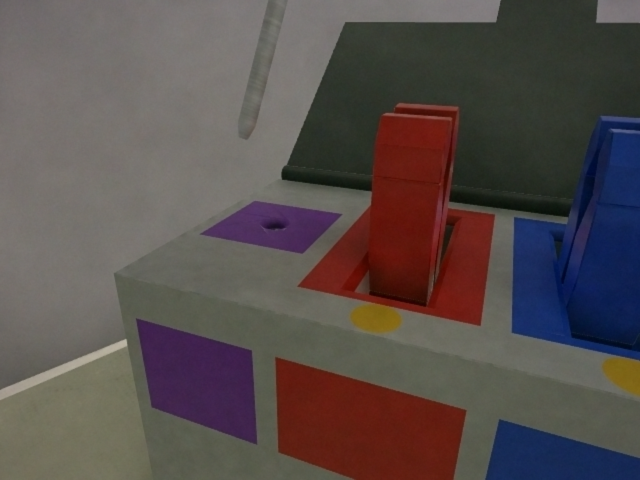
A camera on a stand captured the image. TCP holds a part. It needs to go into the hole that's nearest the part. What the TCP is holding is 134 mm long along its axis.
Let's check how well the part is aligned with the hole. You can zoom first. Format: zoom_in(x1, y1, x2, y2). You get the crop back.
zoom_in(70, 40, 350, 320)
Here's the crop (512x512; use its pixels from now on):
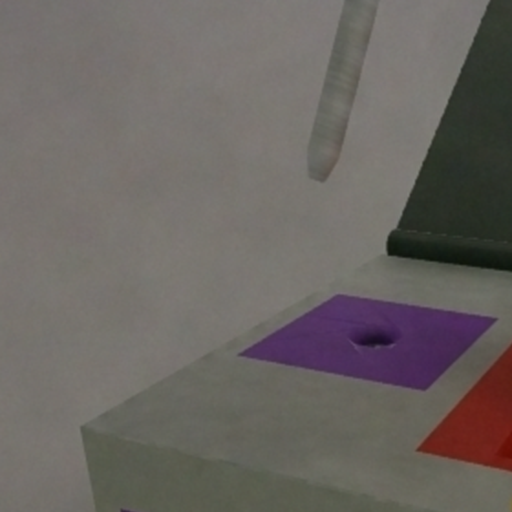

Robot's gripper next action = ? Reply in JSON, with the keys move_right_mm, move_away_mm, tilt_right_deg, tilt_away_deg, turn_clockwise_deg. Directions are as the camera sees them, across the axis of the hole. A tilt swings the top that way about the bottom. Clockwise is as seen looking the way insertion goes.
{"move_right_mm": 8.5, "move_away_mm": 5.1, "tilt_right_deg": -17, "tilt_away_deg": -11, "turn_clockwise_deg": 0}
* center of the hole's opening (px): (375, 335)
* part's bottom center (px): (316, 180)
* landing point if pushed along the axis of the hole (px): (325, 348)
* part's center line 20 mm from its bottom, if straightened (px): (308, 41)
